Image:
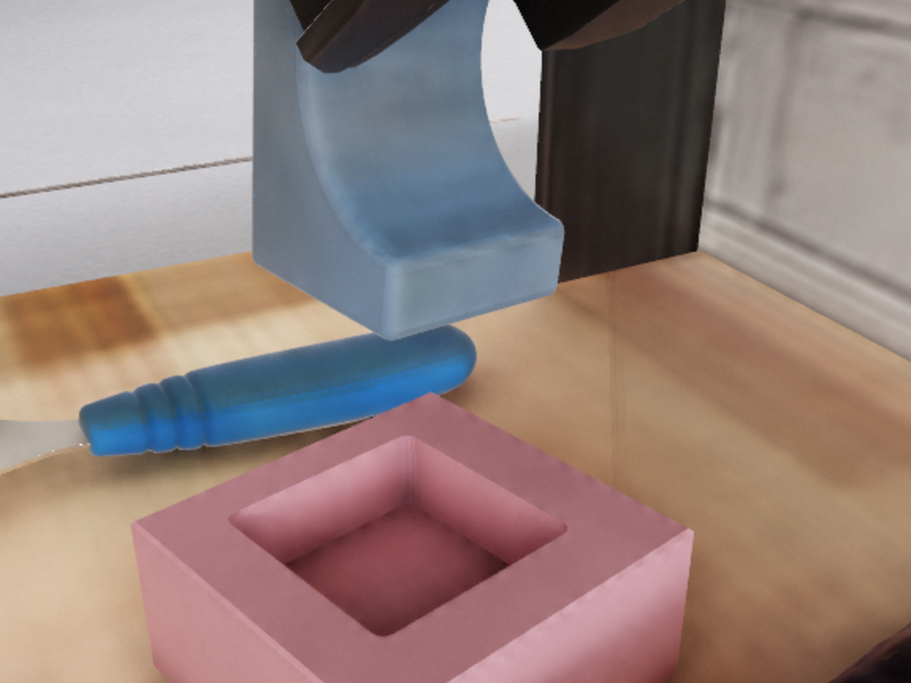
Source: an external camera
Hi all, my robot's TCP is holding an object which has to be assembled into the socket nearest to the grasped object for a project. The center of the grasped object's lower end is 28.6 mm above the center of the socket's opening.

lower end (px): [403, 281]
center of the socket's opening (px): [396, 523]
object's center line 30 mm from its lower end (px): [419, 52]
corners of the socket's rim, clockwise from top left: [222, 517], [408, 433], [573, 528], [381, 640]
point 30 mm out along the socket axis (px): [390, 320]
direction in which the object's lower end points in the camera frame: [-0.08, 0.88, 0.46]
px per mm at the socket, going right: 7.4
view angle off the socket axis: 55 degrees
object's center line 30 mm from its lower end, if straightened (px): [397, 52]
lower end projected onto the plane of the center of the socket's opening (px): [407, 462]
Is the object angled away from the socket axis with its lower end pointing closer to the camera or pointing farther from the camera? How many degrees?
closer, 1 degree
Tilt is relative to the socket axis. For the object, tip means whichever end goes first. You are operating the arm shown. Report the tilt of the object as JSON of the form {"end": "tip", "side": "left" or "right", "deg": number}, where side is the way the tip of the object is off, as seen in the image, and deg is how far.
{"end": "tip", "side": "left", "deg": 5}
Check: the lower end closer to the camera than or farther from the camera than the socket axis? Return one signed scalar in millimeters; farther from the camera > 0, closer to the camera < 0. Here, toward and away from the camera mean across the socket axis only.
15
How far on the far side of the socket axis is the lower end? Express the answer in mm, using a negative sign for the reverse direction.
15
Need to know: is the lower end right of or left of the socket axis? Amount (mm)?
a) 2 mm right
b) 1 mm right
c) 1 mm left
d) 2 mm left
a
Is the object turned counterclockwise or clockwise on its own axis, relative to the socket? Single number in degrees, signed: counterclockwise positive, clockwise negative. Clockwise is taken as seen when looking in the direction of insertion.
-1
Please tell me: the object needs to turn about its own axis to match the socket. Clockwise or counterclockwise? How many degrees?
counterclockwise, 1 degree
